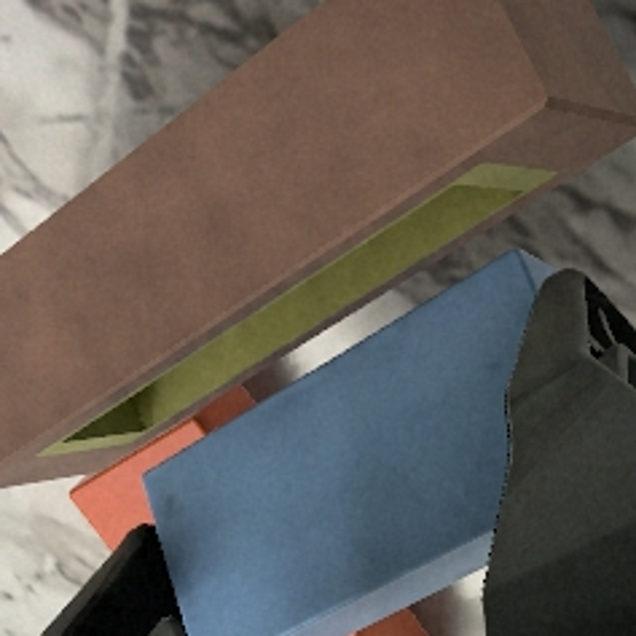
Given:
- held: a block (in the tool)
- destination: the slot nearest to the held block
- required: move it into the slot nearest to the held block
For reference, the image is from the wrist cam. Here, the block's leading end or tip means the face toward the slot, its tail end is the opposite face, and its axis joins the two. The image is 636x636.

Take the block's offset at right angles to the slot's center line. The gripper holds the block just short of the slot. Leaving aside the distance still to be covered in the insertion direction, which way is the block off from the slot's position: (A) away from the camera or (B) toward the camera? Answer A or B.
A

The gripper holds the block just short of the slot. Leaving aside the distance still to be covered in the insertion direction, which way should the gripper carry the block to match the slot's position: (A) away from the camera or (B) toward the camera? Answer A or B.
B

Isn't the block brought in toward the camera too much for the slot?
No

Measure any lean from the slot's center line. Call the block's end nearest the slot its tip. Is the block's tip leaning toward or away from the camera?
It's leaning away from the camera.

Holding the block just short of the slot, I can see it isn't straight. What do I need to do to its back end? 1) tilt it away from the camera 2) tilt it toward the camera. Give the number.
1

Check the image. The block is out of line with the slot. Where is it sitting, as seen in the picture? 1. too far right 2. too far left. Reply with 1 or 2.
1

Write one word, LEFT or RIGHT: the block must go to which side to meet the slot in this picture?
LEFT

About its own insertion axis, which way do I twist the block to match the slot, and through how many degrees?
Counterclockwise, through 6 degrees.

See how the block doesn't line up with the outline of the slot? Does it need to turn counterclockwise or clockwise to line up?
counterclockwise

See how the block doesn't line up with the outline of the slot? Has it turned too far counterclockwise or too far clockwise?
clockwise

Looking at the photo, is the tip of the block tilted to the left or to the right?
To the right.
